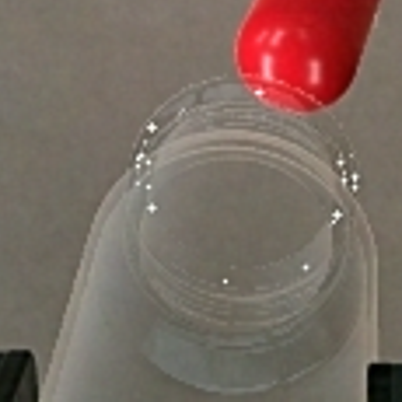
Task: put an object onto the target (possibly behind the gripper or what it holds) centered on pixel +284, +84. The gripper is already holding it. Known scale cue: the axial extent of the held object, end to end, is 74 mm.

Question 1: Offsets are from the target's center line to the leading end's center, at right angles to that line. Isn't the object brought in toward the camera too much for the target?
No
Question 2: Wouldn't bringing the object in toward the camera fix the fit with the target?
Yes
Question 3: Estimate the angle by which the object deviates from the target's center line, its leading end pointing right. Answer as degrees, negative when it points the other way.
-6
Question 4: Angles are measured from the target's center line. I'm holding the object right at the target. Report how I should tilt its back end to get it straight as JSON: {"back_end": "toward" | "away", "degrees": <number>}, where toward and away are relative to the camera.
{"back_end": "away", "degrees": 20}
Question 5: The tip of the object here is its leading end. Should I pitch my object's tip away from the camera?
No.
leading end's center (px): [244, 180]
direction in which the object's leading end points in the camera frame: [0.02, -0.21, 0.98]
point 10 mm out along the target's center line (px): [257, 147]
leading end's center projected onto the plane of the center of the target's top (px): [260, 142]
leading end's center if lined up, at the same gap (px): [268, 121]
